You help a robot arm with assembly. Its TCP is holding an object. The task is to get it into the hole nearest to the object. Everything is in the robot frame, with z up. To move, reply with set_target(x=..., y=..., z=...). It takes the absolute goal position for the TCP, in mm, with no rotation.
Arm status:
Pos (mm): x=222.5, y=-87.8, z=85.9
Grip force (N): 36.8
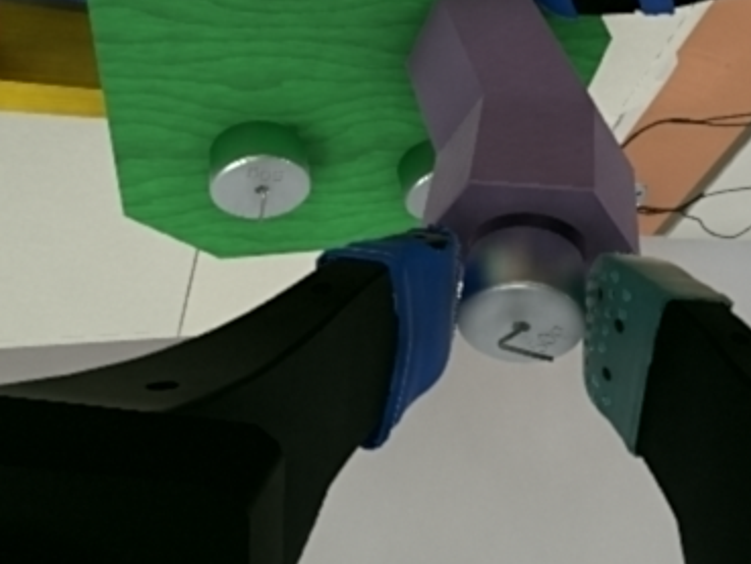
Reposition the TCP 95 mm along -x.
set_target(x=127.5, y=-87.8, z=85.9)
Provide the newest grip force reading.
36.8 N
